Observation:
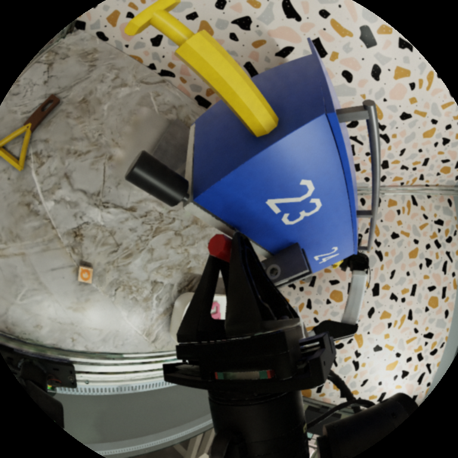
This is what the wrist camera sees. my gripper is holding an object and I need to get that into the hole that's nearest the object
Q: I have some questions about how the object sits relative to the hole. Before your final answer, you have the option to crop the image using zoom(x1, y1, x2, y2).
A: zoom(230, 220, 330, 320)
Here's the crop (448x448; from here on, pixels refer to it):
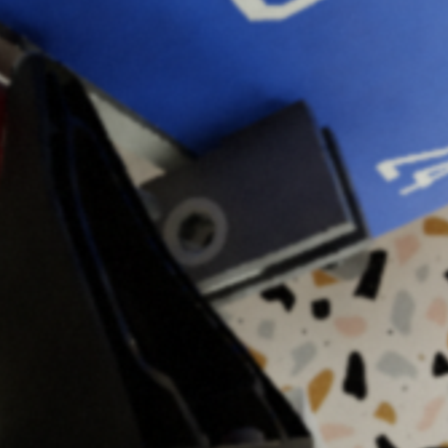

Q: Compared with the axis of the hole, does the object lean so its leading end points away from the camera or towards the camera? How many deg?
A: Hard to tell from this view: somewhere between 6 degrees towards and 39 degrees away. I'd look again from closer, or from another side.

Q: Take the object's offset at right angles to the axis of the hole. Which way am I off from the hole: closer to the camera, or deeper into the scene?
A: Deeper into the scene.

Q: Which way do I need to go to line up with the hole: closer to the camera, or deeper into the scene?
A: Closer to the camera.

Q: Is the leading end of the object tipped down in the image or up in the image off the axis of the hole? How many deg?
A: Unclear from this view: somewhere between 40 degrees up and 5 degrees down. I'd look again from closer, or from another side.

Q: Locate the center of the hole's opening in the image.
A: (194,231)

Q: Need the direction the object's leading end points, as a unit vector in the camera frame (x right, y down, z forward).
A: [0.60, 0.38, 0.70]

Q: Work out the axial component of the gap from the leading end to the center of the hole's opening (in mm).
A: 6 mm

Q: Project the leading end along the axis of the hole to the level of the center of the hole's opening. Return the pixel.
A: (167,219)

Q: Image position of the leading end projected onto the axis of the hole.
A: (183,225)

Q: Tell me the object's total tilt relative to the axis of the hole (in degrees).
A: 1 degree
